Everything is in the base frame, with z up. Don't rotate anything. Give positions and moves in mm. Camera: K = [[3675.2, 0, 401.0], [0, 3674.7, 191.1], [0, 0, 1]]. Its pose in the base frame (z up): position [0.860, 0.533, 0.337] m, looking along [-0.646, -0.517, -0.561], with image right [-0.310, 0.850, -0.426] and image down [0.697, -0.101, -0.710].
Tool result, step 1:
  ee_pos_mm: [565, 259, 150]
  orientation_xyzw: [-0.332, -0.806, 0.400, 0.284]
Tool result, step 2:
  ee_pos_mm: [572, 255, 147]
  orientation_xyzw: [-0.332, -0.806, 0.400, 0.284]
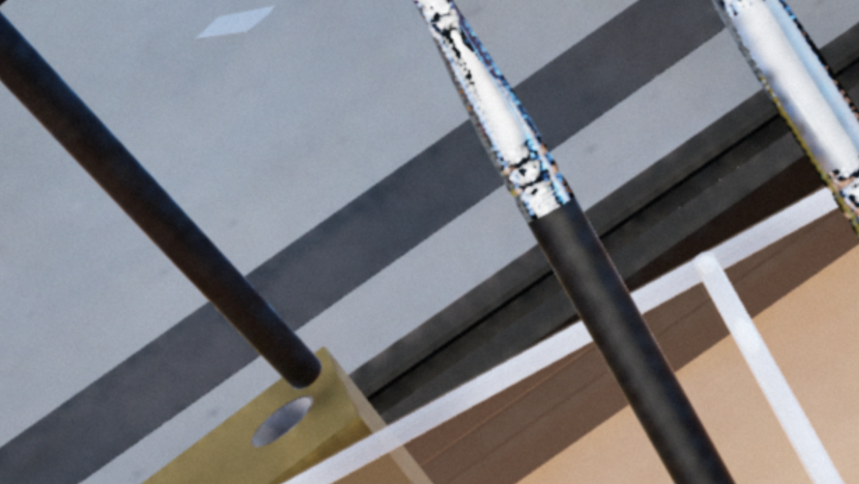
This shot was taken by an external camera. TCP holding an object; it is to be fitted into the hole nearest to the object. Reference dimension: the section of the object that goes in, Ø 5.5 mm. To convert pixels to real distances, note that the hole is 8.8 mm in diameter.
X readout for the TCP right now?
572
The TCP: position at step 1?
[565, 259, 150]
